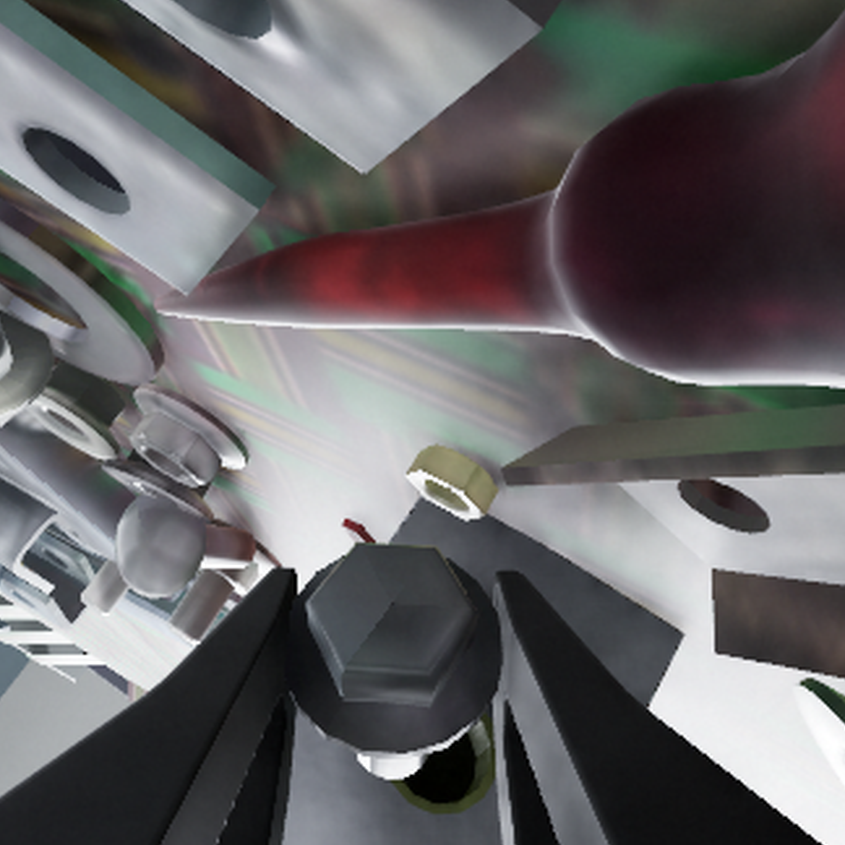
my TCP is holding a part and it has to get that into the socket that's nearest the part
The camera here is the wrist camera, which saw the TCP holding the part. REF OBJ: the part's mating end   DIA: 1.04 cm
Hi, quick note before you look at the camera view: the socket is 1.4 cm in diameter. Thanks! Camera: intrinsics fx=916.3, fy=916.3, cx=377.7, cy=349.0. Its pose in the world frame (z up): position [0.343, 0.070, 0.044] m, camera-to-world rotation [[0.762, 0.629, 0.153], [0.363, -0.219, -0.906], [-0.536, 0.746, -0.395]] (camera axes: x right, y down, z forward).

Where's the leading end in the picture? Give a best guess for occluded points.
[392, 742]
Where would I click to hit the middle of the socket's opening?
[441, 749]
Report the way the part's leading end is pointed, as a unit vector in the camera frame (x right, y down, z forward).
[0.01, 0.71, 0.71]
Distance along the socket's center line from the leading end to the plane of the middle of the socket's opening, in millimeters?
Can't tell exactly when looking along the axis: probably 2 to 18 mm. A look from the side would settle it.
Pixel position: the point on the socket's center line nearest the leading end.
[445, 743]
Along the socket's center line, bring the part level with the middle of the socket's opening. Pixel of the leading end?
[392, 748]
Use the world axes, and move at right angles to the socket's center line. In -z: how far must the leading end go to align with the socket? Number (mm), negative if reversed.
4
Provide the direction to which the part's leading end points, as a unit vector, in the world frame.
[0.56, -0.79, 0.24]
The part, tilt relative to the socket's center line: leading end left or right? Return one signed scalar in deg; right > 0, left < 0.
1
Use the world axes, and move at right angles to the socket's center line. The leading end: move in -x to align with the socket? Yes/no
no
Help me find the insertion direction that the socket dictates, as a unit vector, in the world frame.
[0.43, -0.90, 0.00]
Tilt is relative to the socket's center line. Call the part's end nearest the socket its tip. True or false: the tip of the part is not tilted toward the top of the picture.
True
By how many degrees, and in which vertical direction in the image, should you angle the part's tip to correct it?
17° up
